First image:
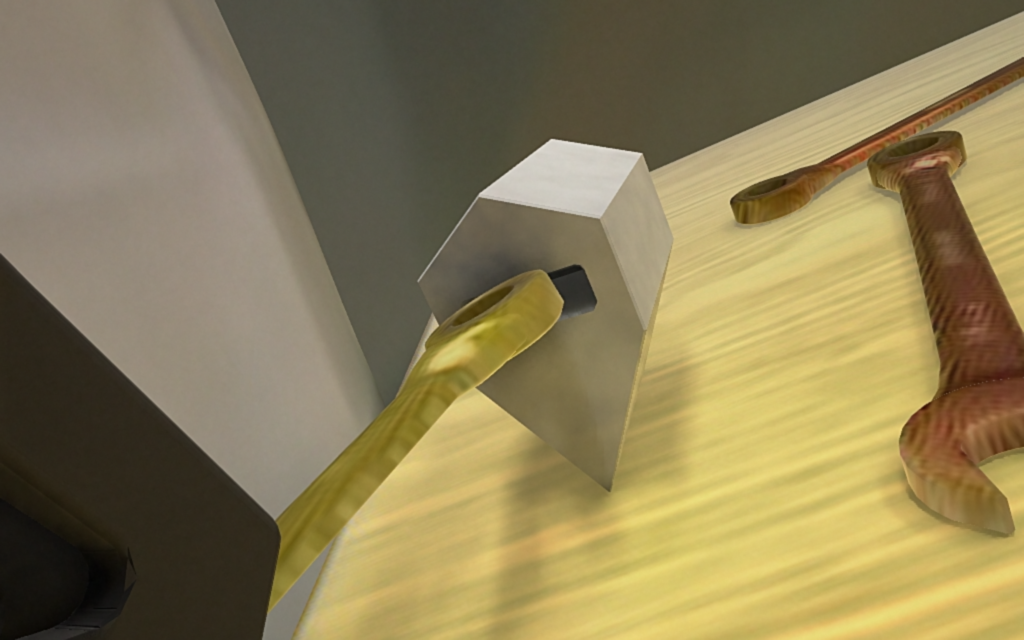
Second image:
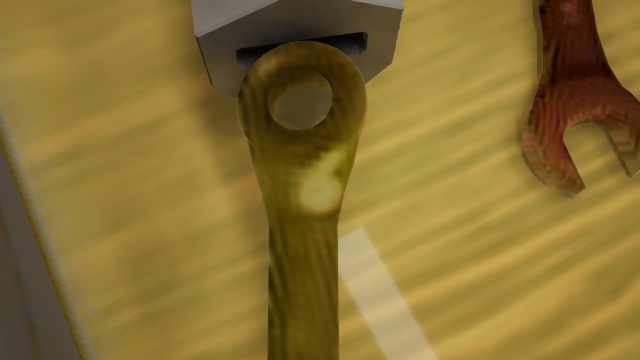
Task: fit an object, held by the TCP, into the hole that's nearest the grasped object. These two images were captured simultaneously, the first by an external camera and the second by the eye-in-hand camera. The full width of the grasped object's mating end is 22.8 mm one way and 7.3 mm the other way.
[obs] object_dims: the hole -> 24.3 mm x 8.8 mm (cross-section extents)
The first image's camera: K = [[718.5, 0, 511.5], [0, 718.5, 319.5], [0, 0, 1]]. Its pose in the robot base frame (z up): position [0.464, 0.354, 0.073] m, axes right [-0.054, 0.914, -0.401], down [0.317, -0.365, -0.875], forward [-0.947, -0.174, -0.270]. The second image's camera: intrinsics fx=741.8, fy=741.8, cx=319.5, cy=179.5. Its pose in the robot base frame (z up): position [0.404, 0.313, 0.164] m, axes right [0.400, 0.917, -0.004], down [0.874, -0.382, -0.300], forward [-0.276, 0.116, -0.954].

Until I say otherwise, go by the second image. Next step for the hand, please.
Tilt the object's back end 8 degrees right, pivoting on its leading end. Turn it 9 degrees clockwise, as seen from its back end. Move the object 2.2 mm away from the camera. Then slide it straight in.
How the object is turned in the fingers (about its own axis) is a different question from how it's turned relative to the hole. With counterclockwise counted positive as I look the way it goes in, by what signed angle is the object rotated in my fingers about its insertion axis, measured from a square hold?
10°
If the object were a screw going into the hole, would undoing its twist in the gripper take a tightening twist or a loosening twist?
It would take a tightening twist of 10 degrees.
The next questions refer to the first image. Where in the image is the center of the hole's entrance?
(526, 305)
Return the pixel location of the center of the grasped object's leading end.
(522, 294)
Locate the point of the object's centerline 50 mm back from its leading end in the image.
(356, 473)
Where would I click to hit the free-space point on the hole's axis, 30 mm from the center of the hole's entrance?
(468, 388)
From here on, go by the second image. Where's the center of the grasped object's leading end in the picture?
(302, 47)
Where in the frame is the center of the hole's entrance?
(302, 51)
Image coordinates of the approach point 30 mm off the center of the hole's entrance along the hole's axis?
(327, 207)
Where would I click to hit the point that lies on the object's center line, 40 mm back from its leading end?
(304, 266)
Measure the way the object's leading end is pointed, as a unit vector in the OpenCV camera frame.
[-0.01, -0.96, 0.29]
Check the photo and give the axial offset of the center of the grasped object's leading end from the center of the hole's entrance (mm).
0.3 mm
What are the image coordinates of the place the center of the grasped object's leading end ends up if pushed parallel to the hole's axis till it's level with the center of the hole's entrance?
(302, 45)
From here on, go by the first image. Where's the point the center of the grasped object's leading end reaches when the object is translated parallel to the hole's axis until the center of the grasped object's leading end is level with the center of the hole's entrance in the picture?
(522, 294)
